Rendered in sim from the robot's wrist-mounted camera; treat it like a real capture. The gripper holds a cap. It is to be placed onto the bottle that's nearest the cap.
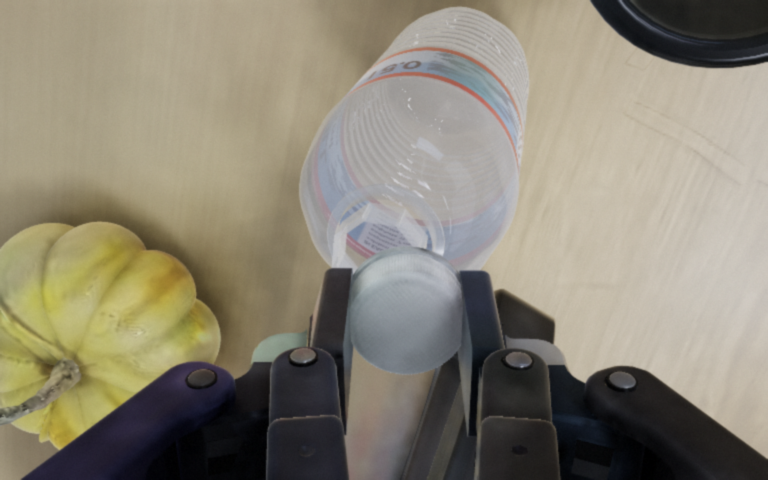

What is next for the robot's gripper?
Swing the cap's tail end 10° left and 4° away from the camera, pivoting on its leading end. Shift the cap 10 mm left and 5 mm towards the camera. Then push it straight on.
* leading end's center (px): (406, 299)
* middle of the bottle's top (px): (376, 259)
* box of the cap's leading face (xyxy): [346, 245, 466, 350]
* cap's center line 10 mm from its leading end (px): (407, 321)
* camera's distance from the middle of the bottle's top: 19.4 cm
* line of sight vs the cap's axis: 29°
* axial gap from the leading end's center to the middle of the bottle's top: 4 mm
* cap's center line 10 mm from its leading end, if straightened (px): (399, 320)
